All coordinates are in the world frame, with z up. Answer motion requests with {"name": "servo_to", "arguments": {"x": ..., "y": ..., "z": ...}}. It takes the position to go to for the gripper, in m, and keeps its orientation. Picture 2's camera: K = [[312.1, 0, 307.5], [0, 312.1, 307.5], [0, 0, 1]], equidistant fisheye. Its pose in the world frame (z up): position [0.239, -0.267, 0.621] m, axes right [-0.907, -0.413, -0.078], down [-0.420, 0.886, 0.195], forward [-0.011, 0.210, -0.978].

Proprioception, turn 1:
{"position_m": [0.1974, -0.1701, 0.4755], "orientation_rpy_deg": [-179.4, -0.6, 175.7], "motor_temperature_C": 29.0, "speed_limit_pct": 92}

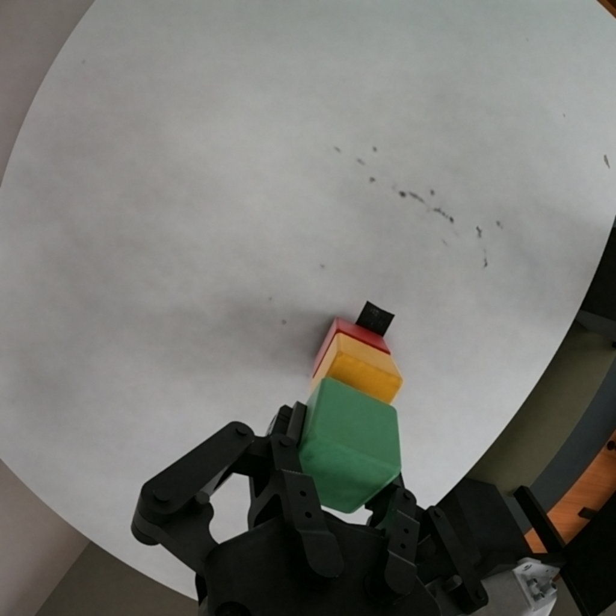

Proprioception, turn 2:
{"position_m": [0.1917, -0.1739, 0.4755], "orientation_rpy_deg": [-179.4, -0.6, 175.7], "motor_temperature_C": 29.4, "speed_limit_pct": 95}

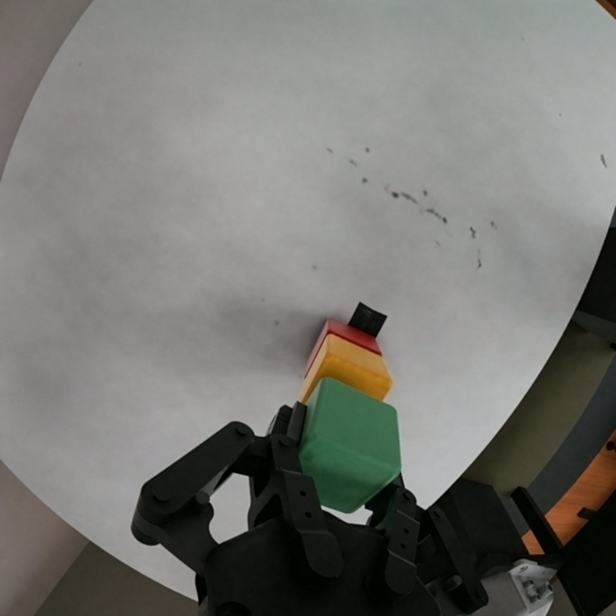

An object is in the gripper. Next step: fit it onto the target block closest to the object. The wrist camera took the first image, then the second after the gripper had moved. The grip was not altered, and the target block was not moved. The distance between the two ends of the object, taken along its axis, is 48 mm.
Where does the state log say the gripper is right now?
[0.1917, -0.1739, 0.4755]
